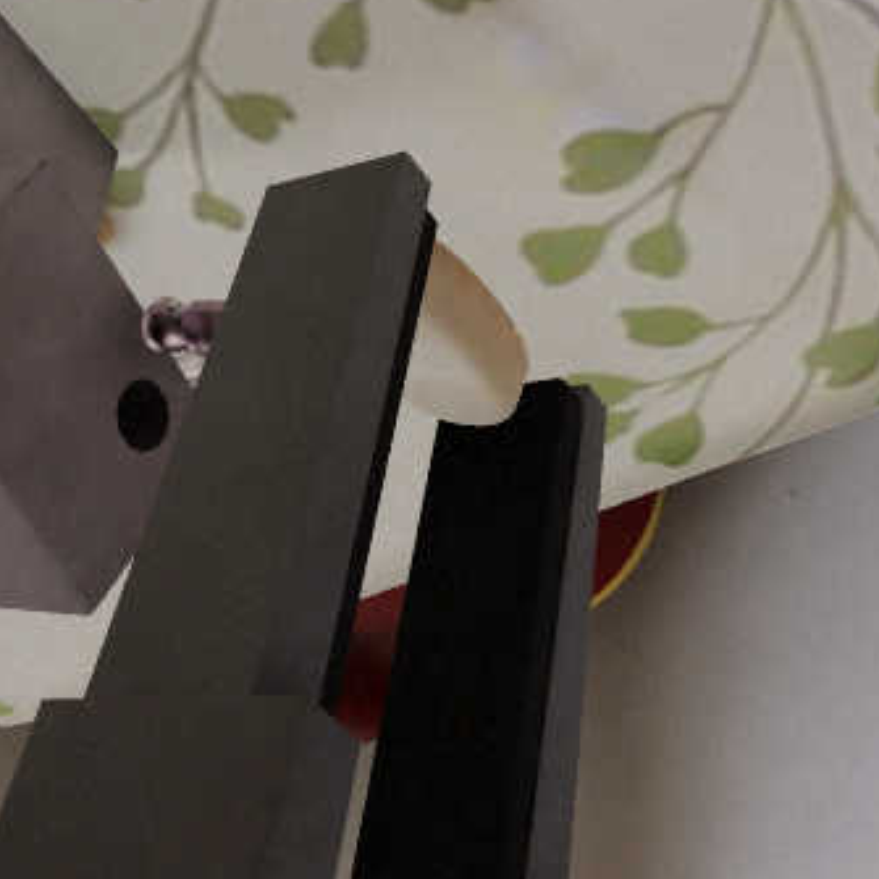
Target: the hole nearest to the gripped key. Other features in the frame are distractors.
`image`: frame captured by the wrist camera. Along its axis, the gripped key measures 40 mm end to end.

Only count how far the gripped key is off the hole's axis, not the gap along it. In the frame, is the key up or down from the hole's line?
It's up from the line in the frame.

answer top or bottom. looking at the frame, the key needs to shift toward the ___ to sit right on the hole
bottom

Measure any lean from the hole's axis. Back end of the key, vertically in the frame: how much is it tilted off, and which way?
4°, down

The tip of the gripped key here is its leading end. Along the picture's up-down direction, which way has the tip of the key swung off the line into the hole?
Upward

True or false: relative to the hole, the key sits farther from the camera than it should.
True

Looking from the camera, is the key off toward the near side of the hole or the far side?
Far side
